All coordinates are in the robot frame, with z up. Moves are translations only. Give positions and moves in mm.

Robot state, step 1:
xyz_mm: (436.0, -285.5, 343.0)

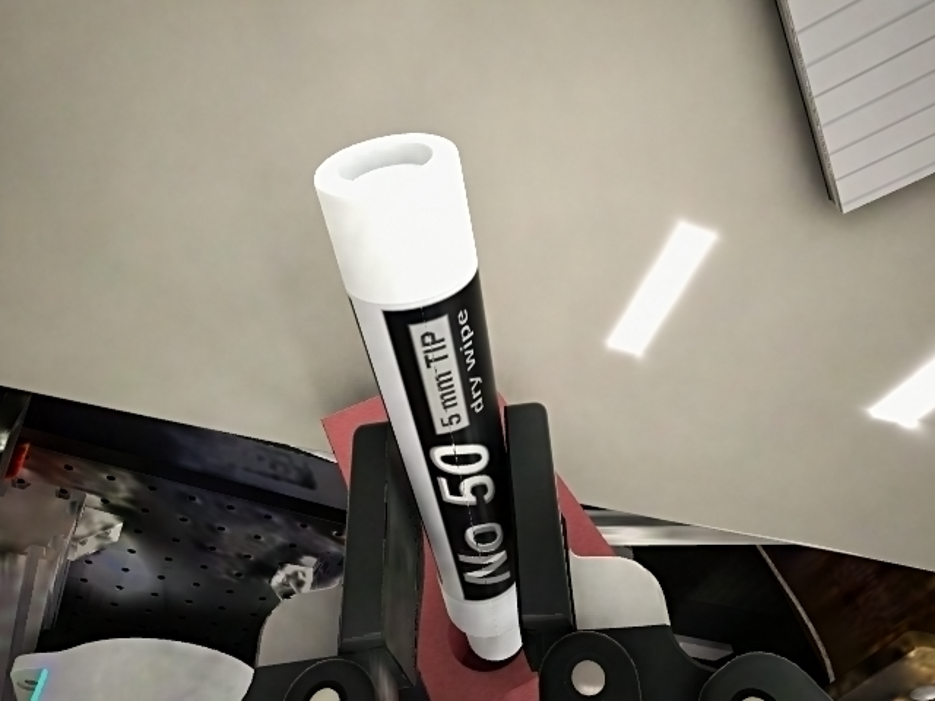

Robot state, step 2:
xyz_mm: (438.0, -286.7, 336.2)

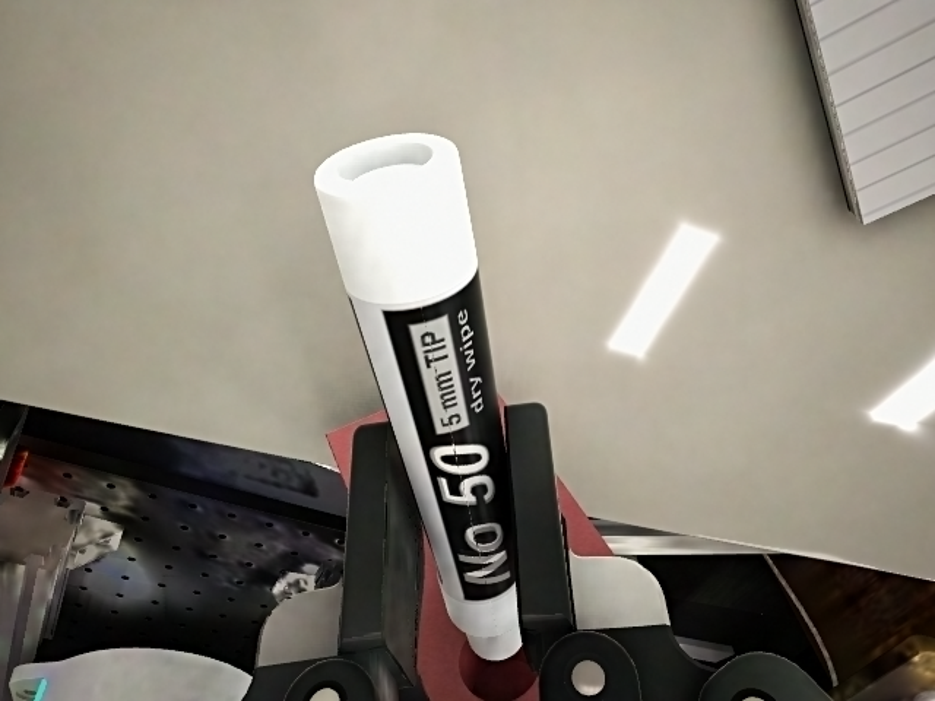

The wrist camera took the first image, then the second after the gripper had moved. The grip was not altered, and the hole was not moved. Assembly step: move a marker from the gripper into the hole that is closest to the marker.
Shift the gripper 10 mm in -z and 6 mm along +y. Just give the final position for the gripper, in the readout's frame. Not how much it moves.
(438.0, -280.7, 326.2)
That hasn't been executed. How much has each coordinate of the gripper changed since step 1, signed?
(2.0, -1.2, -6.8)
